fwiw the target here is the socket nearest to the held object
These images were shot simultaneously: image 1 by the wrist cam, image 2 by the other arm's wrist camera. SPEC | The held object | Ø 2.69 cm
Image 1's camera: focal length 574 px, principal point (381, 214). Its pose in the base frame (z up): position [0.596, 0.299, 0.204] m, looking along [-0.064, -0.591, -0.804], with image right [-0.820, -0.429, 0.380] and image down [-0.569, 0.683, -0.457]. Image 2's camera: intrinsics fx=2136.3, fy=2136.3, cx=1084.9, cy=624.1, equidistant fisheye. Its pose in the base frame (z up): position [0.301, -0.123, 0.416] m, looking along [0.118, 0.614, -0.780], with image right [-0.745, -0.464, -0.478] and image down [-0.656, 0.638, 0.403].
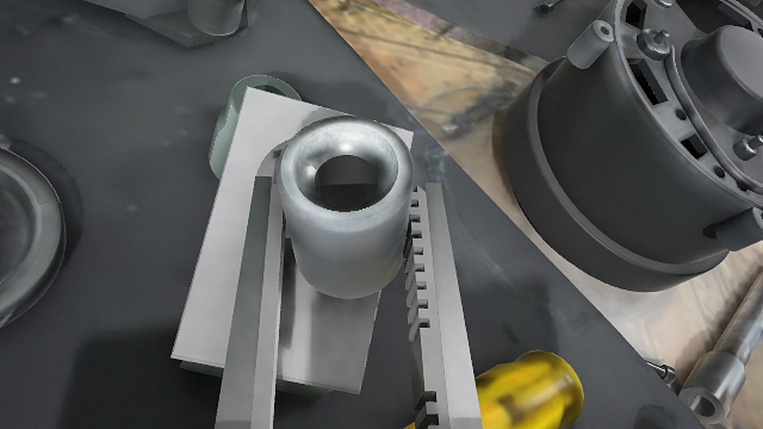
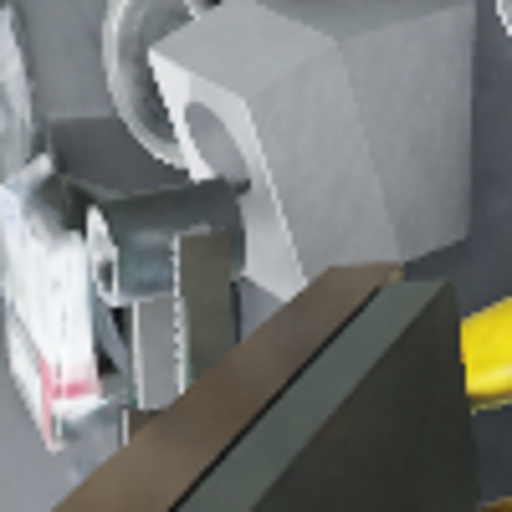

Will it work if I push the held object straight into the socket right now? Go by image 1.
Not yet. Tilt the held object's rear end 9 degrees to the right and 20 degrees toward the bottom of the picture, pivoting on its leading end. Shift the held object 9.2 mm to the left and 16.6 mm toward the top of the picture. Then slide it straight in.
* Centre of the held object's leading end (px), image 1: (349, 247)
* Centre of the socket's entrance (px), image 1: (310, 188)
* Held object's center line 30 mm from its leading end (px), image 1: (346, 179)
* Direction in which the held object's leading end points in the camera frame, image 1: [-0.03, 0.50, 0.86]
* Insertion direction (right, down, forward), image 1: [-0.20, 0.18, 0.96]
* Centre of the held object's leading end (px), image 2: (228, 227)
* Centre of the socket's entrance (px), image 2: (216, 147)
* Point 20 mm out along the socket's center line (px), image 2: (155, 189)
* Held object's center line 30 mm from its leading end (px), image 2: (118, 250)
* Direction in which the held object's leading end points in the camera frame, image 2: [0.76, -0.27, 0.60]
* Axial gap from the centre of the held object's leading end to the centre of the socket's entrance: 9.7 mm
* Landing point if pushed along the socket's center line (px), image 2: (257, 207)
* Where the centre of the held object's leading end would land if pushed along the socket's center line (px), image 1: (344, 251)
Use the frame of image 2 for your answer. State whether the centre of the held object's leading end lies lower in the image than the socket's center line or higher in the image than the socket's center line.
Lower
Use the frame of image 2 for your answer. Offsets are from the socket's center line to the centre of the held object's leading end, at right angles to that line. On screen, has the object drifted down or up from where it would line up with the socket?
Down
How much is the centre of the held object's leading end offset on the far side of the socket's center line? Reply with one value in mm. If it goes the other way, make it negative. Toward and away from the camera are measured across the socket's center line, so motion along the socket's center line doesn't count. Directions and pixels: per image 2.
-2.0
